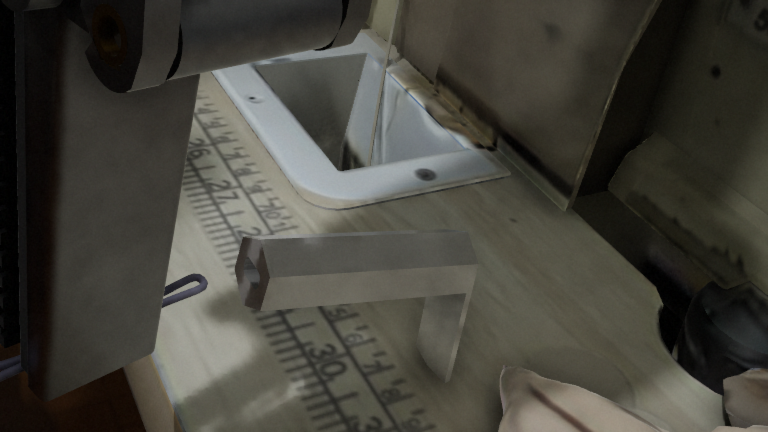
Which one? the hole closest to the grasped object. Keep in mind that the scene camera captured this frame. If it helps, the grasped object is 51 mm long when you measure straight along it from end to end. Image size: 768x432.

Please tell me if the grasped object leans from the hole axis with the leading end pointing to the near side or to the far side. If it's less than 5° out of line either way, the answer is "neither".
far side
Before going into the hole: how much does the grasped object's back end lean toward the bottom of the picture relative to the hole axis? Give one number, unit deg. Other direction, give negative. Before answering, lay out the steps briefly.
Leading end at (205, 278)
30 mm back along its center line: (63, 342)
If it were straight, that would be at (41, 288)
The difference has a component of 54.0 px toward the bottom of the picture
At about 5.89 px/mm, that's 54.0 / 5.89 = 9.2 mm
Its back end leans asin(9.2 / 30) = 18° that way, so its leading end points toward the top of the picture
So: +18
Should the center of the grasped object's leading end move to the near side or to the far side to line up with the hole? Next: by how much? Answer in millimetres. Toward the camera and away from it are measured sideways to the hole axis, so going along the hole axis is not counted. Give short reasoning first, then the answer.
Leading end at (205, 278), hole at (251, 273)
Gap along the axis ≈ 8.5 mm
Pushed straight in, it lands at (245, 276)
Its miss has a component of 5.9 px to the far side
Scale that way ≈ 2.22 px/mm
Offset = 5.9 / 2.22 = 2.7 mm
So: 2.7 mm to the near side
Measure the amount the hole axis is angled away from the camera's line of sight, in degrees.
64
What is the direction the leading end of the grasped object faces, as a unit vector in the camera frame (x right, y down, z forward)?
[0.65, -0.31, 0.69]
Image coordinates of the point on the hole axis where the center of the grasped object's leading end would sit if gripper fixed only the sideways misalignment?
(210, 275)
